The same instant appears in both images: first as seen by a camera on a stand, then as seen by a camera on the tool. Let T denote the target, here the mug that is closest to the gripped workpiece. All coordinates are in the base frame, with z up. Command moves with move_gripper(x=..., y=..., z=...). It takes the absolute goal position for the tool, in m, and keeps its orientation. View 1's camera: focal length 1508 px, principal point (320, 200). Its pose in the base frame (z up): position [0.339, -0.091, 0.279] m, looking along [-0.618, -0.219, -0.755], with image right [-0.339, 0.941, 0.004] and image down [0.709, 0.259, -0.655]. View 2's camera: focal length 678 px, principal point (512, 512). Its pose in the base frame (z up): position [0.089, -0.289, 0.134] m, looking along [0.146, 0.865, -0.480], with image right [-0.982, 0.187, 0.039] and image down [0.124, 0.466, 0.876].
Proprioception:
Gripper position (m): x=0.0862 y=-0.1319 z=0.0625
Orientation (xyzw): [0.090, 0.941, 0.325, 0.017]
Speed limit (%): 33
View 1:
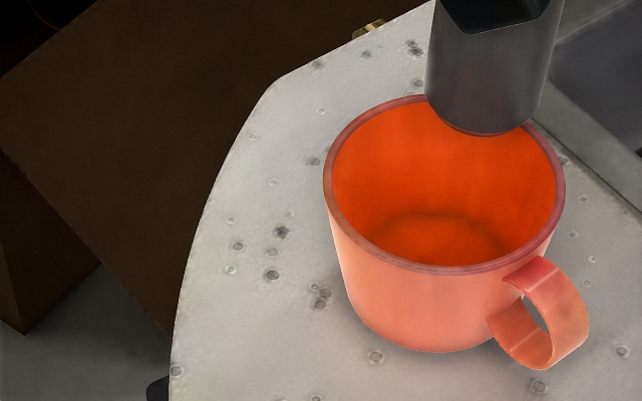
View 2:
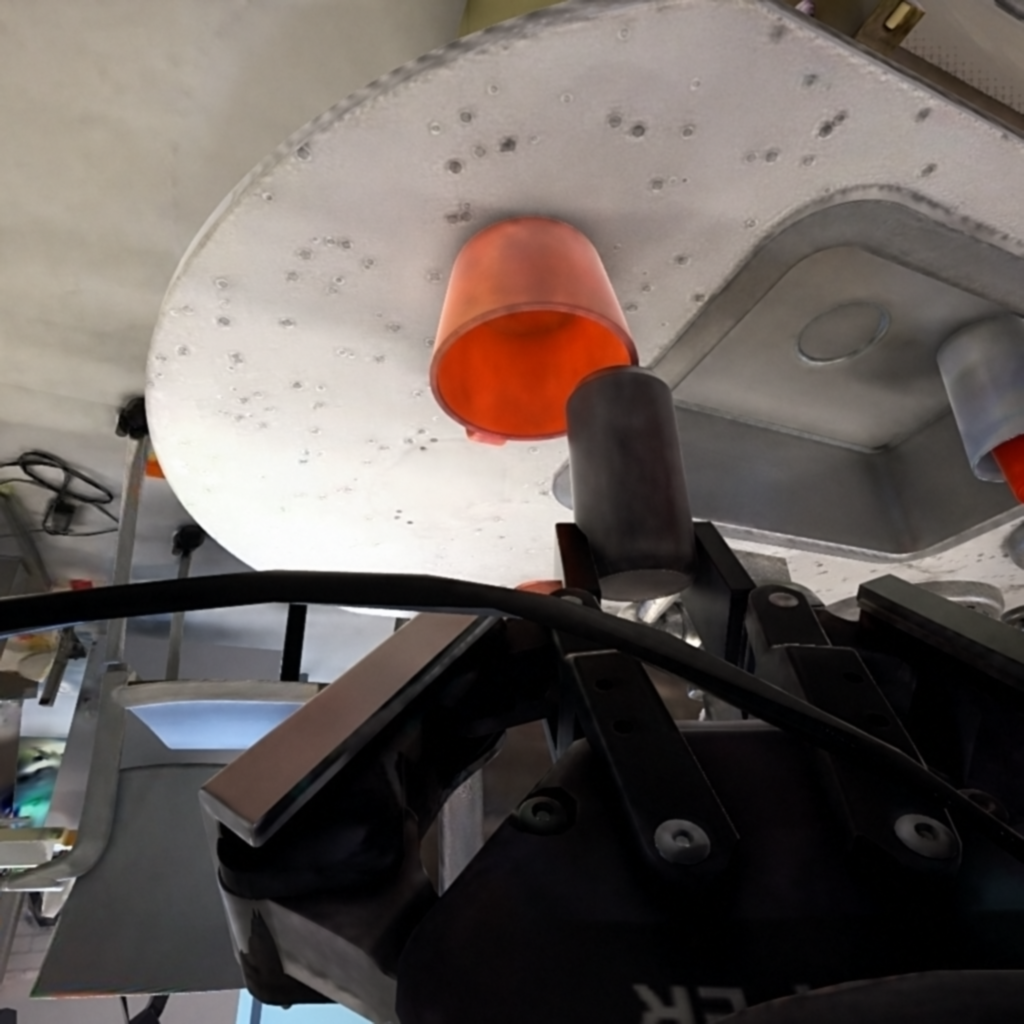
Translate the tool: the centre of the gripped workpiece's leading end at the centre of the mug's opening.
move_gripper(x=0.1080, y=-0.1338, z=0.0566)
